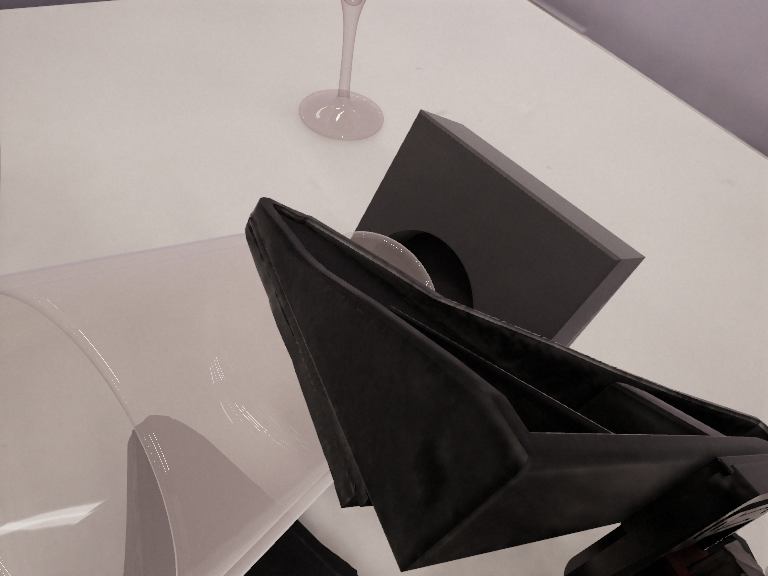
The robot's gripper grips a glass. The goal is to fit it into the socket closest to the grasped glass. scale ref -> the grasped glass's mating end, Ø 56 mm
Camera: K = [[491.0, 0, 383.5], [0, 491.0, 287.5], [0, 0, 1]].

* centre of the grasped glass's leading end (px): (368, 307)
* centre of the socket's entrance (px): (410, 301)
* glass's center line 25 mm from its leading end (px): (331, 327)
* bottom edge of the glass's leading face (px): (386, 379)
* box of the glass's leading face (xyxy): [306, 231, 440, 379]
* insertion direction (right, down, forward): [0.64, -0.07, 0.77]
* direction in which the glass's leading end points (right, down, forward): [0.45, -0.22, 0.87]
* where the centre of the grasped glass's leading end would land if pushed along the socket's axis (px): (410, 301)
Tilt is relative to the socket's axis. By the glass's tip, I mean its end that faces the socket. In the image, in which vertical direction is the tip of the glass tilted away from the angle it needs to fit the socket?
Up
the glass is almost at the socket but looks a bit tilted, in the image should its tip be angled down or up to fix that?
its tip should be angled down.
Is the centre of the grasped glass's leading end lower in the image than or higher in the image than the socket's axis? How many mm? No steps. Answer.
0.1 mm higher
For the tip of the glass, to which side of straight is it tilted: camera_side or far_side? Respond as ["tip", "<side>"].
["tip", "far_side"]
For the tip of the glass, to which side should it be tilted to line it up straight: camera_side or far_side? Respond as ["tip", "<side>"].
["tip", "camera_side"]
